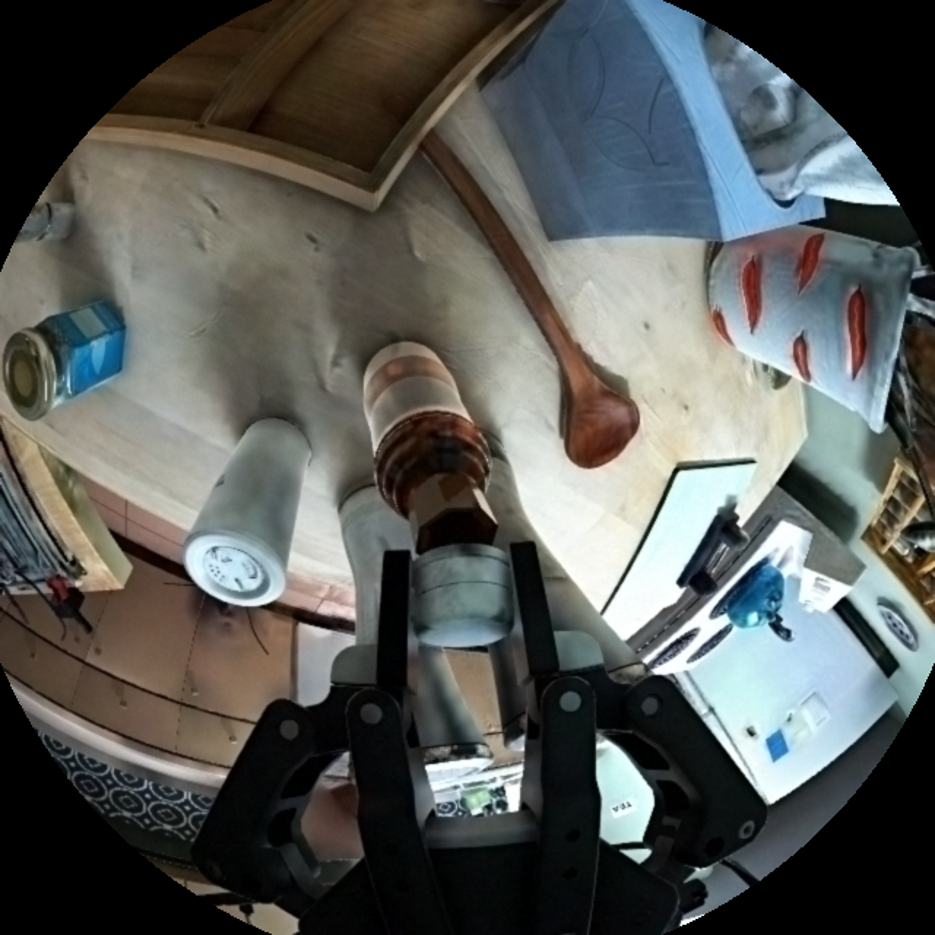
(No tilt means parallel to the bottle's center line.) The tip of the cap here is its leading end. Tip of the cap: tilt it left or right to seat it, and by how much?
Left by 13.1°
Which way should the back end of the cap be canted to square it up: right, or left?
It should be canted right.
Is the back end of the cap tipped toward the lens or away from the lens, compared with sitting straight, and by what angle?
Away from the lens, 11.3°
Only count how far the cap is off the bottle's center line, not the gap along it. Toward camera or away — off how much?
8.1 mm away from the camera.
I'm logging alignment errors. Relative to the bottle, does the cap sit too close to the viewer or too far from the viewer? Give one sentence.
It sits too far from the viewer.
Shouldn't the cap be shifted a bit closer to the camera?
Yes
